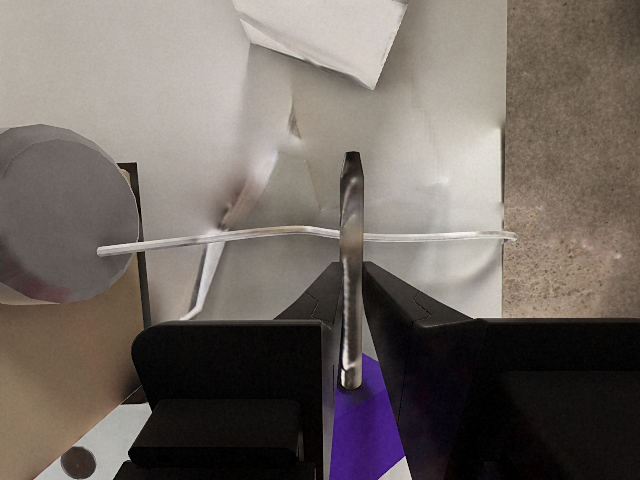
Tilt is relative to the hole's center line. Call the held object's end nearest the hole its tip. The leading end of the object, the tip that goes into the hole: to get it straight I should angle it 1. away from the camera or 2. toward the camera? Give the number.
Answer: 2
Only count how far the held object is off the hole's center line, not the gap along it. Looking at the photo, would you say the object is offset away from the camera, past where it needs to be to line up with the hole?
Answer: No
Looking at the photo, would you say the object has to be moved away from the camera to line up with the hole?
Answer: Yes
